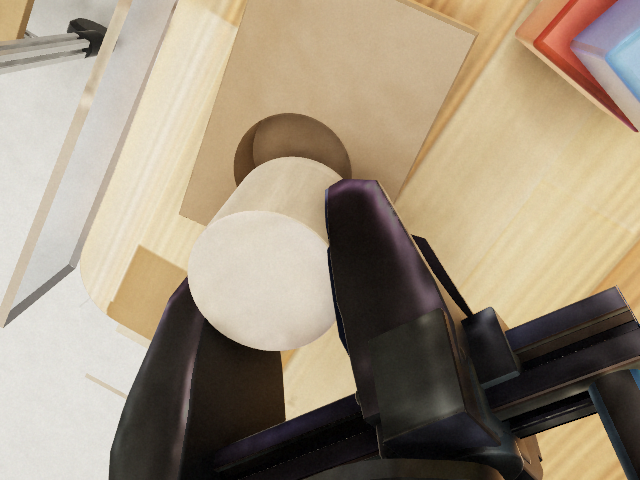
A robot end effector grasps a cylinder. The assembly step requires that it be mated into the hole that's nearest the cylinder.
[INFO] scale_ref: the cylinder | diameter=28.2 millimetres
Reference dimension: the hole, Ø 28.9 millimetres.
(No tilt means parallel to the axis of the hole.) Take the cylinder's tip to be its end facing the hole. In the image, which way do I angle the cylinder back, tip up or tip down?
Tip down
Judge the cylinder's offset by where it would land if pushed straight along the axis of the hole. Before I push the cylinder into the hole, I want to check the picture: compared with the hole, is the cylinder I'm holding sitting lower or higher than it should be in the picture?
lower
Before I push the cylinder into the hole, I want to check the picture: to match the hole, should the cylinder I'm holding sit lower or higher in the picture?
higher
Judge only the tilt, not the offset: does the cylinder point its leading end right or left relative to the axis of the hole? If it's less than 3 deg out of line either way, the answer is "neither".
neither
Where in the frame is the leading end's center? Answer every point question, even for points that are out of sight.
[296, 218]
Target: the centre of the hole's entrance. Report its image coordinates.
[291, 173]
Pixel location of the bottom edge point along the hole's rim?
[292, 229]
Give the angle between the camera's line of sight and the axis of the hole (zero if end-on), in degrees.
20 deg
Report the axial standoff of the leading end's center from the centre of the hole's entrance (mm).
15 mm
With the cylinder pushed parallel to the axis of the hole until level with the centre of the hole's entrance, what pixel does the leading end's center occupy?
[308, 196]
